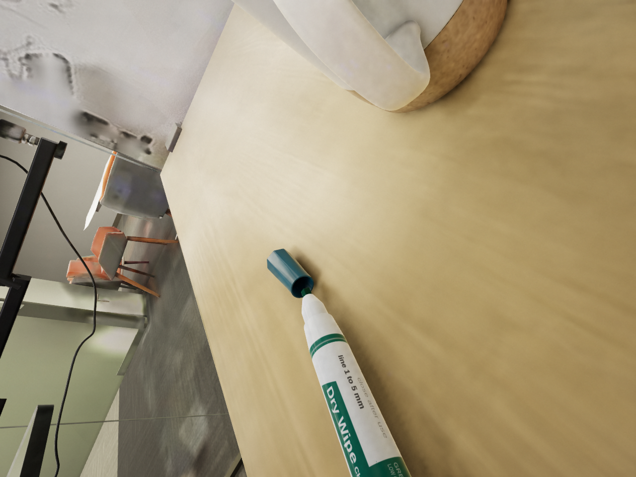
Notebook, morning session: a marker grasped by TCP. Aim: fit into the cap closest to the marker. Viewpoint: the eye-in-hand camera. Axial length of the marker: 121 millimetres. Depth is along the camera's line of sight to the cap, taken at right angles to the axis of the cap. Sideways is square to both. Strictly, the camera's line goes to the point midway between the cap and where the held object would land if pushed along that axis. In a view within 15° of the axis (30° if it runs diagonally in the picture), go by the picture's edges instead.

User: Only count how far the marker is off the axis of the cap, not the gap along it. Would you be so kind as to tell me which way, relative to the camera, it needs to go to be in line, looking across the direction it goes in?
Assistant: Away from the camera

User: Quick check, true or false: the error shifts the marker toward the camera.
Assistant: True

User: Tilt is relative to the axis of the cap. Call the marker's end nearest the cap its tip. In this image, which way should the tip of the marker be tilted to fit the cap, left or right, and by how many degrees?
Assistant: Left, 15.0 degrees

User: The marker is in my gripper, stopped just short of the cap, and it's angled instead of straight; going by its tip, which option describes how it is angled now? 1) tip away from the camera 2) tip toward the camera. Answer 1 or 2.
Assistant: 2

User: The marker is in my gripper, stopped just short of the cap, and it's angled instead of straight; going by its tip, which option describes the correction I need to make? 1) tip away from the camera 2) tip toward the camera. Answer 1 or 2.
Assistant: 1
